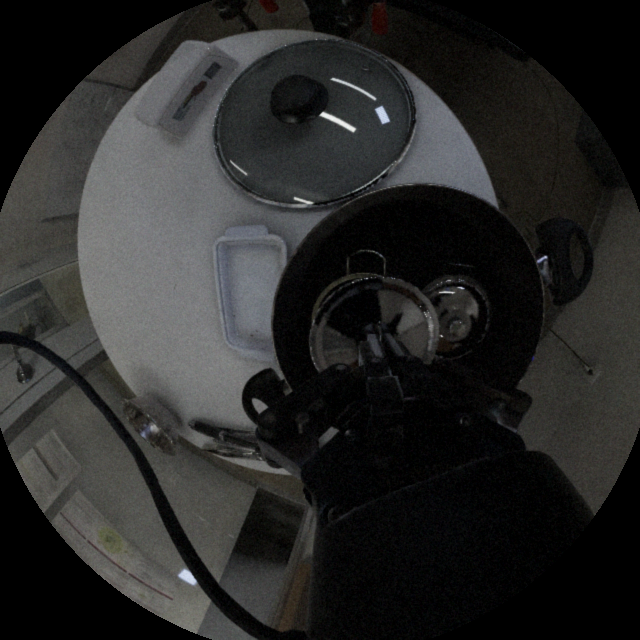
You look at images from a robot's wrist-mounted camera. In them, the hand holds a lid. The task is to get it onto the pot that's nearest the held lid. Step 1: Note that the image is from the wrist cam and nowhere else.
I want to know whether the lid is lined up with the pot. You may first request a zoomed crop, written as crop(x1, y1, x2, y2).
crop(250, 230, 470, 450)
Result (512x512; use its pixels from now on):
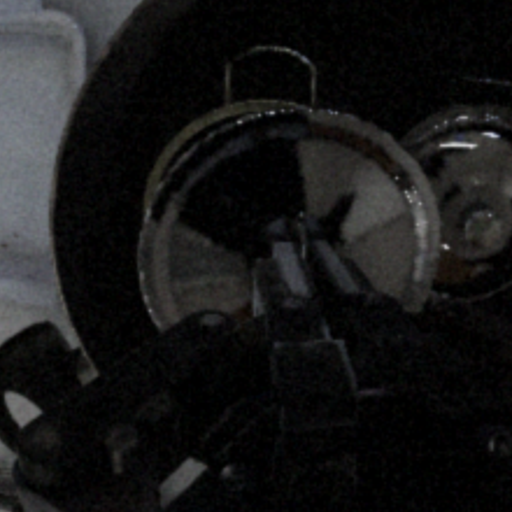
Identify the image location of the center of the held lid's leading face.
[295, 261]
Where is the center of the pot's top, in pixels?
[264, 222]
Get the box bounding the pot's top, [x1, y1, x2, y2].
[143, 100, 386, 324]
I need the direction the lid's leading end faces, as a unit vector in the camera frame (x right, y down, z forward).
[0.05, -0.34, 0.94]
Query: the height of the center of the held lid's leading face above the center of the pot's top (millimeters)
41.3
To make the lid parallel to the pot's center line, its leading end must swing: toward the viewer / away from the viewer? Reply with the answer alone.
toward
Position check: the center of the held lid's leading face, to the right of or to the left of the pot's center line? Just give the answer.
right
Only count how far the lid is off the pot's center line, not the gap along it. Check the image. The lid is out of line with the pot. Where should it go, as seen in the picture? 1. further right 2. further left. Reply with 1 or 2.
2
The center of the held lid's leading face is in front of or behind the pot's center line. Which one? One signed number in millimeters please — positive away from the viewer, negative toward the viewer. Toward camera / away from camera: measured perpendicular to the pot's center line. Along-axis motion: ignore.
-5.4
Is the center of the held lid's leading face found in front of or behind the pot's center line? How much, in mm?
5.4 mm in front
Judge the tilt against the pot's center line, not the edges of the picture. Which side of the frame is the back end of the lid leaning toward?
Right
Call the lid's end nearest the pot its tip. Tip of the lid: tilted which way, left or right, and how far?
9° to the left
